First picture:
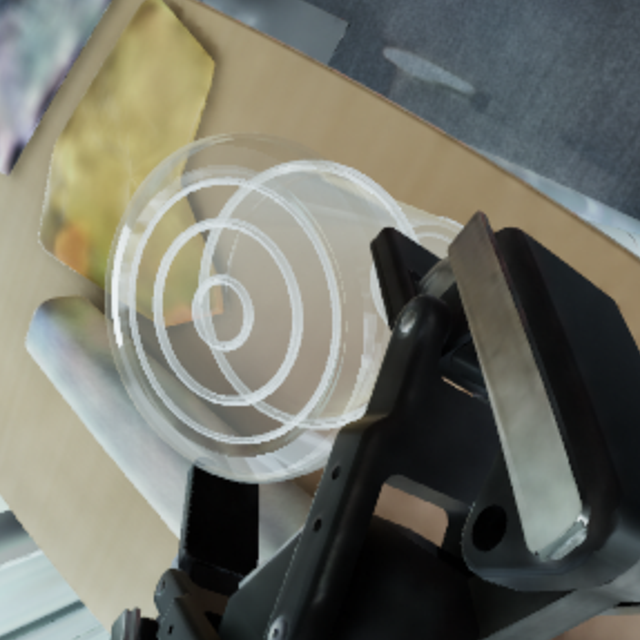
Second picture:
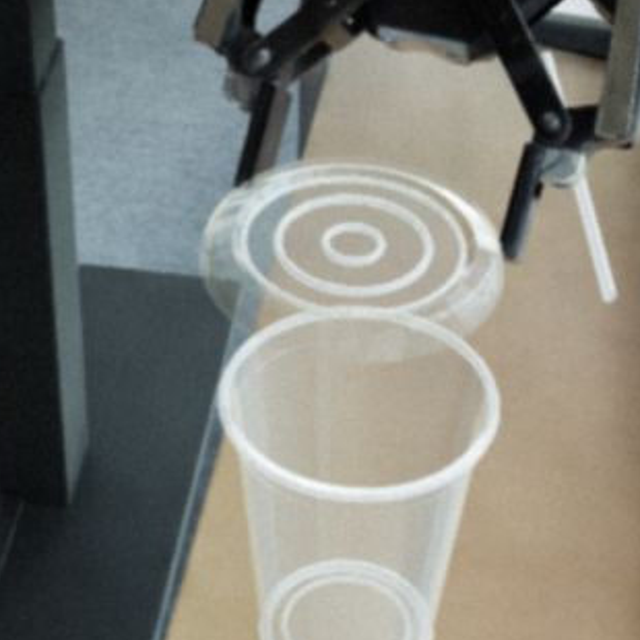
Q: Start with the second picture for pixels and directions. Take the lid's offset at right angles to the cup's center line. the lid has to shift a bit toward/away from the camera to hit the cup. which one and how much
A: toward, 10.3 mm
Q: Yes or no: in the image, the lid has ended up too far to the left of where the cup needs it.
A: Yes
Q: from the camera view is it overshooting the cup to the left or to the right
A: to the left
